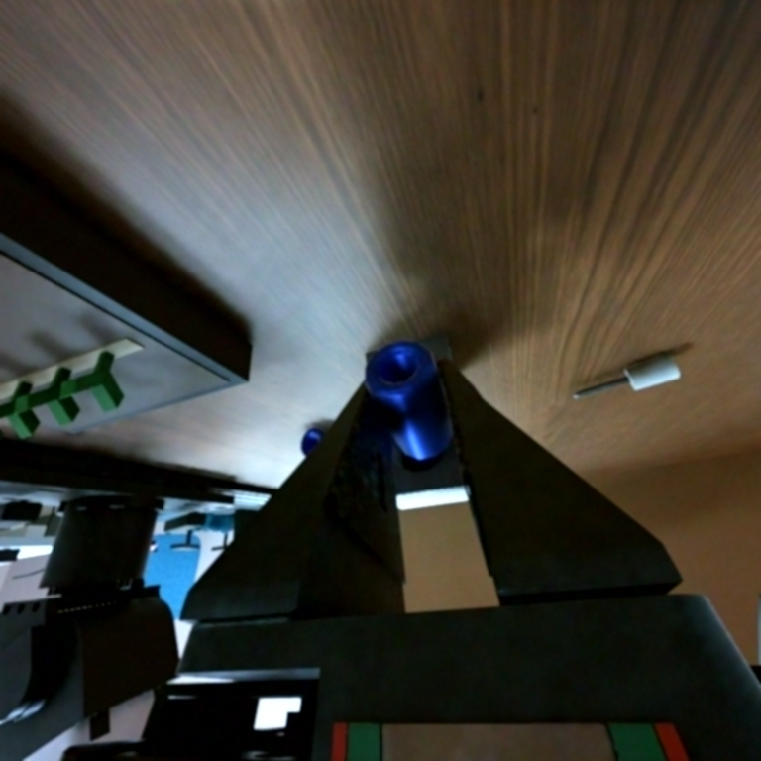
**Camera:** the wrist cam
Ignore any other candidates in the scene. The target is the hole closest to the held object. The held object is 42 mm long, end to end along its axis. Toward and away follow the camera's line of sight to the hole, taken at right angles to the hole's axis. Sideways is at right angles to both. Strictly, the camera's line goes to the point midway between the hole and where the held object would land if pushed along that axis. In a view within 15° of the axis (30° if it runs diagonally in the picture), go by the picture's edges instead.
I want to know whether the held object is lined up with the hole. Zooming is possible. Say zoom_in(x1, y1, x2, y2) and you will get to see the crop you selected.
zoom_in(370, 320, 530, 480)
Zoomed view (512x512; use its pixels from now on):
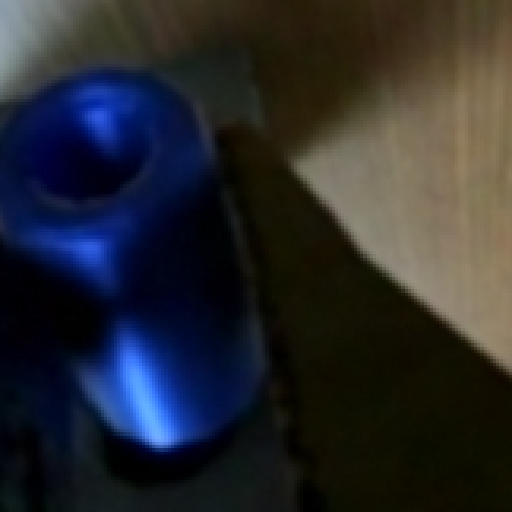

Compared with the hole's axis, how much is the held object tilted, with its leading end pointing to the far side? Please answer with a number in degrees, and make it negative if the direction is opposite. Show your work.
If it were straight, the held object would be seen about 18° from end-on
It's seen about 32° from end-on
Its back end leans 32 - 18 = 14° to the far side, so its leading end points to the near side
Final answer: -14

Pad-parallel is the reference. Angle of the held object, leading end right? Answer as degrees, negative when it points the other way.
0

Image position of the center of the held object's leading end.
(176, 366)

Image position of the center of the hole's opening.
(150, 393)

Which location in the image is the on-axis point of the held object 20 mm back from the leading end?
(139, 275)

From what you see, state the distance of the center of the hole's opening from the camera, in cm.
13.4 cm

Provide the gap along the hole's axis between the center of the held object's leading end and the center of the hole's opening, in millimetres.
3.5

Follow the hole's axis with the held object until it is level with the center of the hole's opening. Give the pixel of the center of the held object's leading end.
(180, 374)

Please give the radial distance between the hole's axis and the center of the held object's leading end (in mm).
4.4

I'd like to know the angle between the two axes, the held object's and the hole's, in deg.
14
